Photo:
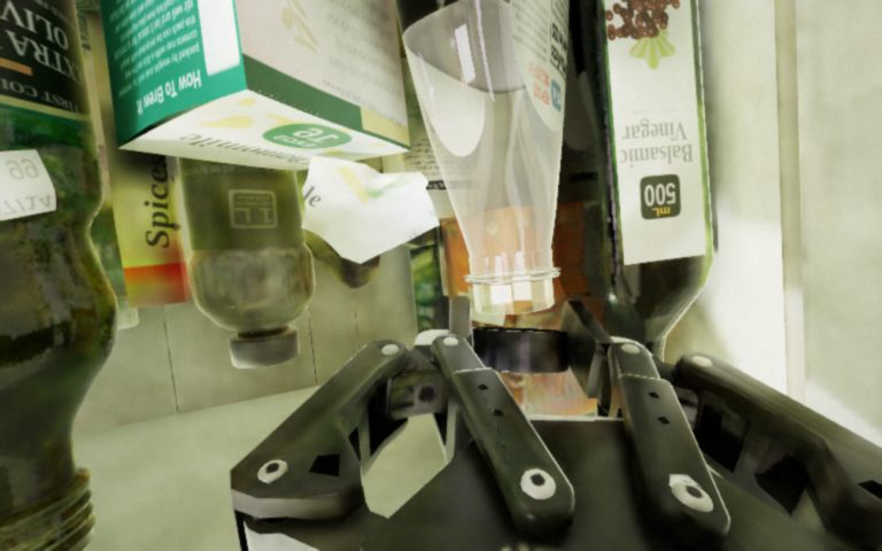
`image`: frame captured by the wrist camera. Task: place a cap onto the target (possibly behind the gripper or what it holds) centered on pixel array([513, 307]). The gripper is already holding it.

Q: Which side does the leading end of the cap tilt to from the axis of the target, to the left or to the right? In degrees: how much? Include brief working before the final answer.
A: Leading end at [517, 328]
10 mm back along its center line: [517, 353]
If it were straight, that would be at [519, 352]
The difference has a component of 2.1 px to the left
At about 2.52 px/mm, that's 2.1 / 2.52 = 0.8 mm
Its tail end leans asin(0.8 / 10) = 5° that way, so its leading end points to the right
So: Right, 5°

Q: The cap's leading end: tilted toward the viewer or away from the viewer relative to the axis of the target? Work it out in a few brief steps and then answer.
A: Leading end at [517, 328]
10 mm back along its center line: [517, 353]
If it were straight, that would be at [519, 352]
The difference has a component of 1.3 px toward the viewer
At about 0.72 px/mm, that's 1.3 / 0.72 = 1.8 mm
Its tail end leans asin(1.8 / 10) = 10° that way, so its leading end points away from the viewer
So: Away

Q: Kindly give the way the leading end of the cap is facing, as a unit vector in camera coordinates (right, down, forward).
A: [0.02, -1.00, 0.08]

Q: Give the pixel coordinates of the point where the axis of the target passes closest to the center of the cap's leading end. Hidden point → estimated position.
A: [515, 322]

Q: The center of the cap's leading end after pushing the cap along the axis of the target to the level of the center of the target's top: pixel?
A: [516, 311]
